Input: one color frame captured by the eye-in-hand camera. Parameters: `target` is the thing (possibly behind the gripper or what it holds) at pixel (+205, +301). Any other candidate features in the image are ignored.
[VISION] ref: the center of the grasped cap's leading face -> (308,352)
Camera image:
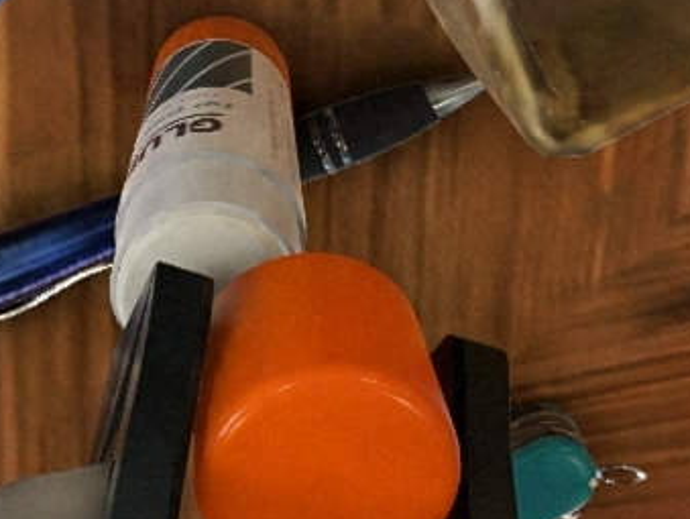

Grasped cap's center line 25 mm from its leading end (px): (336,487)
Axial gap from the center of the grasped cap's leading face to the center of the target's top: 8 mm
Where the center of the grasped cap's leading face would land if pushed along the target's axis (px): (304,319)

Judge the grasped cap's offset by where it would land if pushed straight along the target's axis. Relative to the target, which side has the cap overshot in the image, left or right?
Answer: Right

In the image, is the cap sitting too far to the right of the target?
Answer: Yes

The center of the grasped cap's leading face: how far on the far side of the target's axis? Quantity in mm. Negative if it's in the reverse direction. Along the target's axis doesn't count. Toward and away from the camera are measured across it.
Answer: 3

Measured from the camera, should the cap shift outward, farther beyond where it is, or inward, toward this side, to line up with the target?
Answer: Inward

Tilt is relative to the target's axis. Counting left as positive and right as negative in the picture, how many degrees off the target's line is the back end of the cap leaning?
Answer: -3°

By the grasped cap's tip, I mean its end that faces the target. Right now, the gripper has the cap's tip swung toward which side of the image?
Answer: Left

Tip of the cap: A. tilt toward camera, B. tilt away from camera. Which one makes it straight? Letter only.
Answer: B

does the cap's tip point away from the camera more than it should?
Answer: no
